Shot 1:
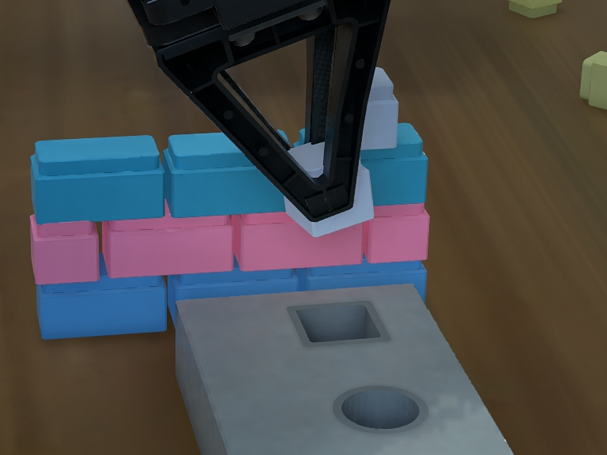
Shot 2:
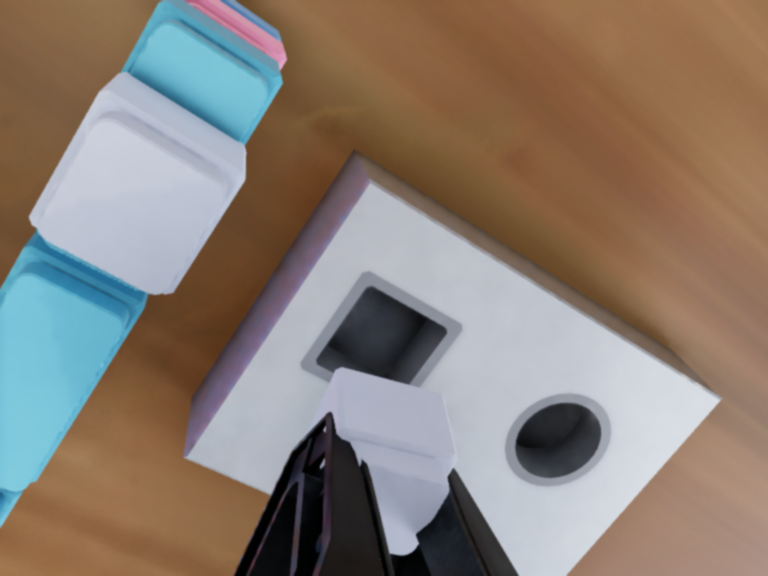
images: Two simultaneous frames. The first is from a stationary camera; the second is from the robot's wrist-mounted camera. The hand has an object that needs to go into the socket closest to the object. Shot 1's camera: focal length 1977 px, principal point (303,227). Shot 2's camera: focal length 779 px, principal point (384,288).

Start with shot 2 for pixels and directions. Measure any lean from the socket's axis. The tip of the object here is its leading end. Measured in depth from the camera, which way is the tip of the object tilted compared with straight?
Toward the camera
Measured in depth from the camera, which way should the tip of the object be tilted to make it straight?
Away from the camera
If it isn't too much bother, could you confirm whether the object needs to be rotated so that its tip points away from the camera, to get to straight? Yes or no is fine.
Yes
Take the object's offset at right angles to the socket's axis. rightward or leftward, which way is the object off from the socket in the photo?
leftward
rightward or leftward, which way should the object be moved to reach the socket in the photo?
rightward
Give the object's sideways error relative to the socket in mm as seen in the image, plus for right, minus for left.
-6 mm
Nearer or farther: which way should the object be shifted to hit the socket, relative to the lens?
Farther
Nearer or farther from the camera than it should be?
nearer
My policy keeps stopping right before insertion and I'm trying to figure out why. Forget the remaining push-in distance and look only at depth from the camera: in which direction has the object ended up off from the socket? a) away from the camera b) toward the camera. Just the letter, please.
b
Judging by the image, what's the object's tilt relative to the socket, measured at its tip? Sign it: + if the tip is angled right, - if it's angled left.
6°
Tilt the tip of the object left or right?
Left
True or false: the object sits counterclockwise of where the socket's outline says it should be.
True.
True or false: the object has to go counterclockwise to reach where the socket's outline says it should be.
False.
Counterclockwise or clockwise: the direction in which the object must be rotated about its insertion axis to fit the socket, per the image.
clockwise
